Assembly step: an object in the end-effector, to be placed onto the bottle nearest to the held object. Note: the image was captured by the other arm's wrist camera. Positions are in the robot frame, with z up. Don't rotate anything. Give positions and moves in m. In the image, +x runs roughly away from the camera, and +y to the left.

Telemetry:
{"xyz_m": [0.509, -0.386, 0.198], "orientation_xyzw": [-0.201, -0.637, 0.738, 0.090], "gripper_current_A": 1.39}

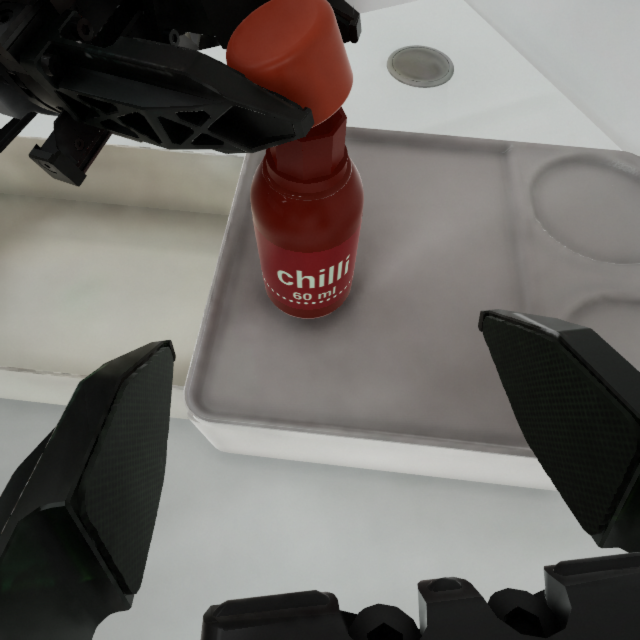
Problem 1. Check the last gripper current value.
1.39 A

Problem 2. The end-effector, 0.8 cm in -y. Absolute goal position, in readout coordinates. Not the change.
[0.509, -0.394, 0.198]

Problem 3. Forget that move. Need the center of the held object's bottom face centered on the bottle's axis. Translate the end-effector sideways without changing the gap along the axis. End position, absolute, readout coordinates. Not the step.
[0.511, -0.387, 0.198]
